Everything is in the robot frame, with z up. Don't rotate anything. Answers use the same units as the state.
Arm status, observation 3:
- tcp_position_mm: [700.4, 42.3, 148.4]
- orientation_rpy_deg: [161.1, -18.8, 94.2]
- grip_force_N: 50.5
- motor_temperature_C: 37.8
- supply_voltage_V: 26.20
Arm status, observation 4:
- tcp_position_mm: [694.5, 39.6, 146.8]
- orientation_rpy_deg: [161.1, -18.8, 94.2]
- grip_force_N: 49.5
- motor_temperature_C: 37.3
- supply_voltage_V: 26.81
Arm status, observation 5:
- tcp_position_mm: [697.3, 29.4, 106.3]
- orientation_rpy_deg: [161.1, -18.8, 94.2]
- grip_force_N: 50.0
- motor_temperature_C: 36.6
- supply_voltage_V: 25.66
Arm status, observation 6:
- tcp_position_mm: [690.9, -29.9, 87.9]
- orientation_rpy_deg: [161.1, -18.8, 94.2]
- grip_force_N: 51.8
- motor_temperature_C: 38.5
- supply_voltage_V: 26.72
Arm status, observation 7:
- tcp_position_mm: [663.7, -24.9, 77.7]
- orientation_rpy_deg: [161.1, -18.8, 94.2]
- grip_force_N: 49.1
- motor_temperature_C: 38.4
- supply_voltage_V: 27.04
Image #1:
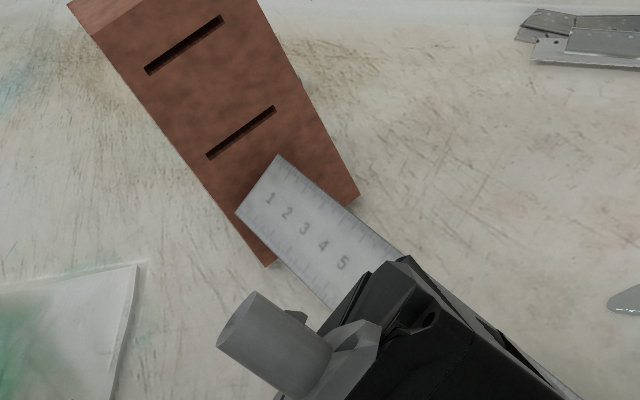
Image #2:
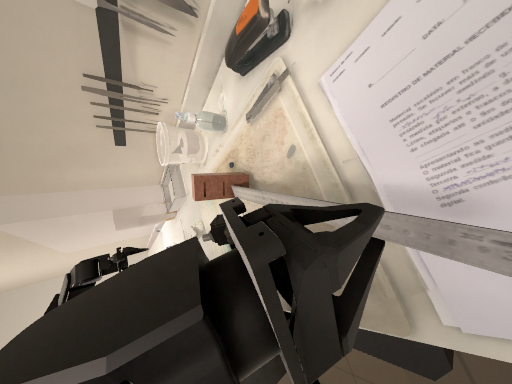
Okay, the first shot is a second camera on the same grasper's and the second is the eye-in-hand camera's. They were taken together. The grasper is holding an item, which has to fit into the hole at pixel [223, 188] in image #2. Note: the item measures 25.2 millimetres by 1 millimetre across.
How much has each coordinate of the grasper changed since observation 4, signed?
[-30.8, -64.5, -69.1]
